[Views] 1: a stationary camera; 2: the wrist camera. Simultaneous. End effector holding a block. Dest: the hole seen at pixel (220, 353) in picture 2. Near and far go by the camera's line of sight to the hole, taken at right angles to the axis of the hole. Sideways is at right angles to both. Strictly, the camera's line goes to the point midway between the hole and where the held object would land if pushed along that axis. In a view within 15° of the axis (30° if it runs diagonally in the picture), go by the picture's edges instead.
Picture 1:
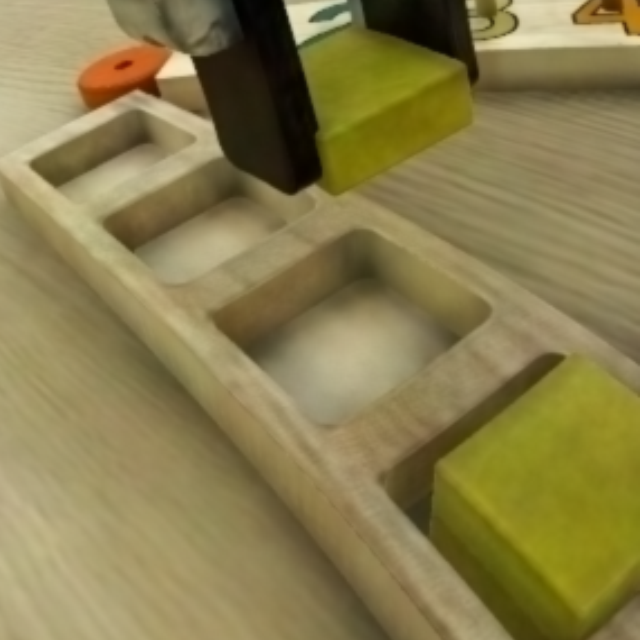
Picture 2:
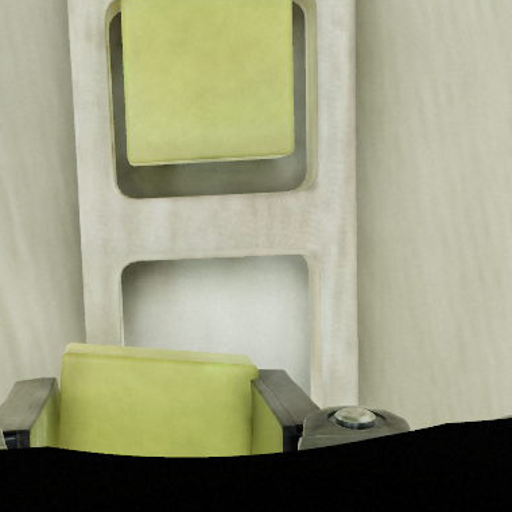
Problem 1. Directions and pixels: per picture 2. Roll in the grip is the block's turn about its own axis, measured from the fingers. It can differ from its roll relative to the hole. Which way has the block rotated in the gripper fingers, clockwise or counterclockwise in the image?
Clockwise
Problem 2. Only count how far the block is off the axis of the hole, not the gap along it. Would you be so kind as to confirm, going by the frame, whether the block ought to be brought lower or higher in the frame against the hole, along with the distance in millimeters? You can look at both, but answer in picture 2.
Higher, 10 mm
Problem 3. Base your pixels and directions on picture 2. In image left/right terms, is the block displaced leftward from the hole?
Yes
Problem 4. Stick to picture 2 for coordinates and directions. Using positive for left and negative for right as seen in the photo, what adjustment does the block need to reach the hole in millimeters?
-14 mm
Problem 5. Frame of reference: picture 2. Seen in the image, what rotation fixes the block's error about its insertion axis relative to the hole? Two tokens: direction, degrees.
anticlockwise 6
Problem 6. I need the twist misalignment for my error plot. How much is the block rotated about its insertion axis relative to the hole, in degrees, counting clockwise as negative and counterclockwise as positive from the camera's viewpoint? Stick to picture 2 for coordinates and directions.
-6°
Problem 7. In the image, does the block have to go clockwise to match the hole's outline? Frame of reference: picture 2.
No.
